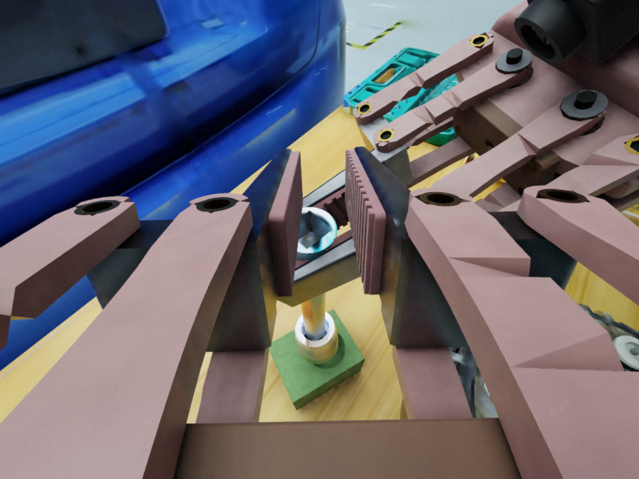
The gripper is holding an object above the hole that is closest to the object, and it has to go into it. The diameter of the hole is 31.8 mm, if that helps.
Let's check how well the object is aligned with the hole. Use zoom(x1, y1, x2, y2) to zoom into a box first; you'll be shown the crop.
zoom(260, 280, 390, 410)
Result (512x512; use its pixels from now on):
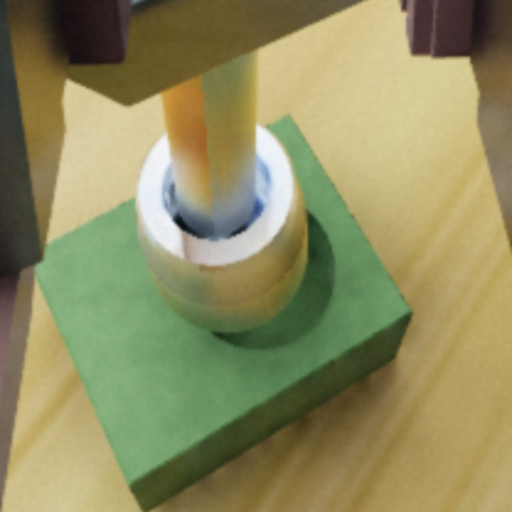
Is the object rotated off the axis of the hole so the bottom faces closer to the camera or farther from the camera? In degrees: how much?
farther, 1°
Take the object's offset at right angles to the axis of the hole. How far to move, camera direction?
1.5 mm away from the camera.
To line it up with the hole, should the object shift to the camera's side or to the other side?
the other side
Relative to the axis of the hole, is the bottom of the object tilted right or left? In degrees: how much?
right, 2°
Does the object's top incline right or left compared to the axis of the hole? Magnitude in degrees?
left, 2°
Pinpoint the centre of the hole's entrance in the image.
(257, 267)
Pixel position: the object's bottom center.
(228, 251)
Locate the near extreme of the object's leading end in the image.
(230, 334)
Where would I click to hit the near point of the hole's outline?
(260, 349)
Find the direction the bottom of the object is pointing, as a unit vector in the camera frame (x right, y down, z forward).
[0.06, 0.58, 0.81]
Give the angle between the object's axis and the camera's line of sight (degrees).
17°
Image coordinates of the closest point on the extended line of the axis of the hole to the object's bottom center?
(257, 242)
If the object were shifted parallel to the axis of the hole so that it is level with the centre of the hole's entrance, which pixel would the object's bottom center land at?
(229, 275)
